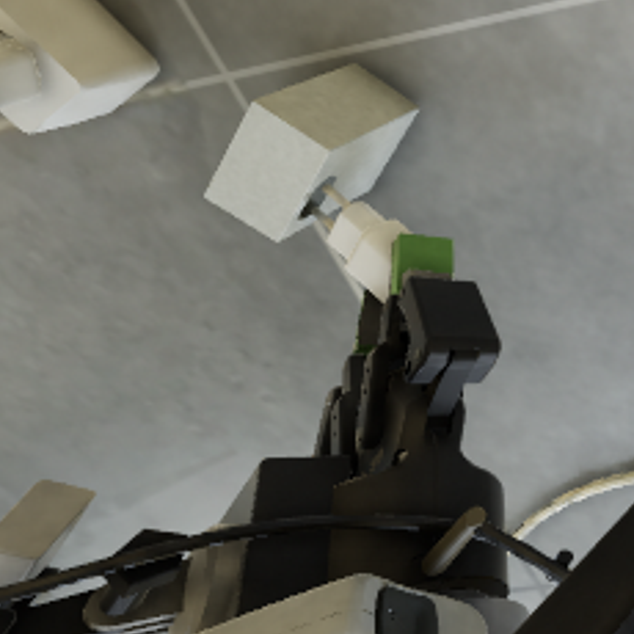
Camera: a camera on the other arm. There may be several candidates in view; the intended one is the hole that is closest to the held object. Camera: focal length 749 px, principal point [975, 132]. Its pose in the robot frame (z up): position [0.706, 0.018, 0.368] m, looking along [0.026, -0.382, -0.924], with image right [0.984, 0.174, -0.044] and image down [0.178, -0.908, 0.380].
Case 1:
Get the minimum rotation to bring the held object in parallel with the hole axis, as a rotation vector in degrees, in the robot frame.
[6, 10, -1]

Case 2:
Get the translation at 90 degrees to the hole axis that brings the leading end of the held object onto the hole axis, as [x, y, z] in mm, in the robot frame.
[-0.2, -0.4, 0.2]

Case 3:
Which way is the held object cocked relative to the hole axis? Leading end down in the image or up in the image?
Up

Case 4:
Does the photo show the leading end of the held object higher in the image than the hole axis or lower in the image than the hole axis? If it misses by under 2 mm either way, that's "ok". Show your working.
Leading end at [319, 198], hole at [317, 198]
Gap along the axis ≈ 0.9 mm
Pushed straight in, it lands at [318, 197]
Its miss has a component of 1.1 px up in the image
Scale that way ≈ 2.36 px/mm
Offset = 1.1 / 2.36 = 0.5 mm
=> ok

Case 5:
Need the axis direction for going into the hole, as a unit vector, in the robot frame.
[-0.86, 0.52, 0.00]

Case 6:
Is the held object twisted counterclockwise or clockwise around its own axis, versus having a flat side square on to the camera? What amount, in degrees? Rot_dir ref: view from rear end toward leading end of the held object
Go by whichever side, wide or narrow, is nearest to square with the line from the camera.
36 deg clockwise

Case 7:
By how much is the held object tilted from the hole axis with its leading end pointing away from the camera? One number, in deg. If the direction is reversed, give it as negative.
8
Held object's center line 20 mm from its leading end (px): [349, 225]
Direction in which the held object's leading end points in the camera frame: [-0.74, -0.68, -0.03]
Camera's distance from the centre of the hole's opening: 50.3 cm
